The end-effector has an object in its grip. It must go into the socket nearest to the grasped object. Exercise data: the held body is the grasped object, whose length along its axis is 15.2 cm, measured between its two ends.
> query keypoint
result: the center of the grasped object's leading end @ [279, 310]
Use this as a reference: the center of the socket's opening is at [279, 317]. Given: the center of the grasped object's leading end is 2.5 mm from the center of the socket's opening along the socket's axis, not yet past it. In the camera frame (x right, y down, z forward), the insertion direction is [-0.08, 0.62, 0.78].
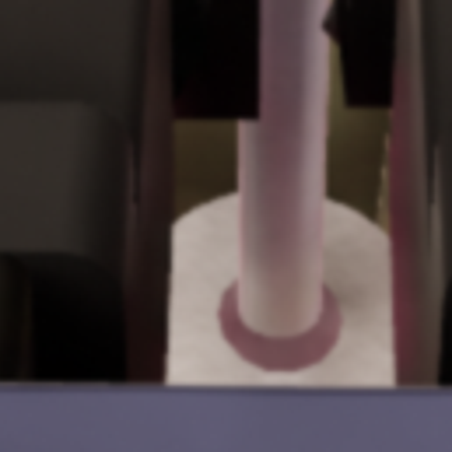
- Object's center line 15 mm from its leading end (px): [281, 103]
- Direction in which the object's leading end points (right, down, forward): [0.00, 0.84, 0.54]
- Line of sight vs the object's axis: 49°
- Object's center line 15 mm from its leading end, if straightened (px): [303, 171]
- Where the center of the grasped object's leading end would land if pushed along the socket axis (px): [275, 331]
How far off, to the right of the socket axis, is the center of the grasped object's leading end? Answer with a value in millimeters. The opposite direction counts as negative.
-0.1
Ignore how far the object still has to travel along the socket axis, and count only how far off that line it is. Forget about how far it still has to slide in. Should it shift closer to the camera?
No
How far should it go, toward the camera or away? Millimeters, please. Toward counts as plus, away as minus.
-1.0 mm
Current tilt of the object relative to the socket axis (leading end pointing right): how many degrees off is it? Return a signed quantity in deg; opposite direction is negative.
7
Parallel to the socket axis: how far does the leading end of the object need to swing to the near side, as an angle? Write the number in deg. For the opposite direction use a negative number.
-18
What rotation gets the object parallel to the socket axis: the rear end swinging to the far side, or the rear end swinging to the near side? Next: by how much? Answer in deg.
Near side, 18°
